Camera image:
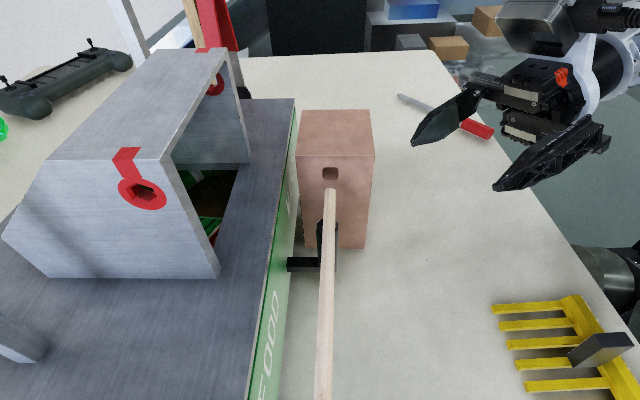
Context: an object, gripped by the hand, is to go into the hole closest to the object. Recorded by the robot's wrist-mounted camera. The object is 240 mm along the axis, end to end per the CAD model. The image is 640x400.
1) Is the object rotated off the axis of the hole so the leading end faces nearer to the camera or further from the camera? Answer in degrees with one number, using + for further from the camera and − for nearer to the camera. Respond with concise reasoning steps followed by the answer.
If it were straight, the object would be seen about 44° from end-on
It's seen about 39° from end-on
Its rear end leans 44 - 39 = 5° nearer to the camera, so its leading end points further from the camera
=> 5
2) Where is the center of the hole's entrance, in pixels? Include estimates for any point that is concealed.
x=330, y=173
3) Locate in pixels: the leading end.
x=330, y=192
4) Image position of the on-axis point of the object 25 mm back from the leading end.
x=329, y=215
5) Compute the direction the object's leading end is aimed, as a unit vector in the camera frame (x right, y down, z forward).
[0.05, -0.64, 0.77]
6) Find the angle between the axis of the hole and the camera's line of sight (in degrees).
41
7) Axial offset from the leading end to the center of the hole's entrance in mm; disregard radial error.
18.4 mm
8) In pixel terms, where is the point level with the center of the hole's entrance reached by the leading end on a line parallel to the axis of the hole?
x=330, y=175
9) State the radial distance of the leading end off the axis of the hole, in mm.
1.7
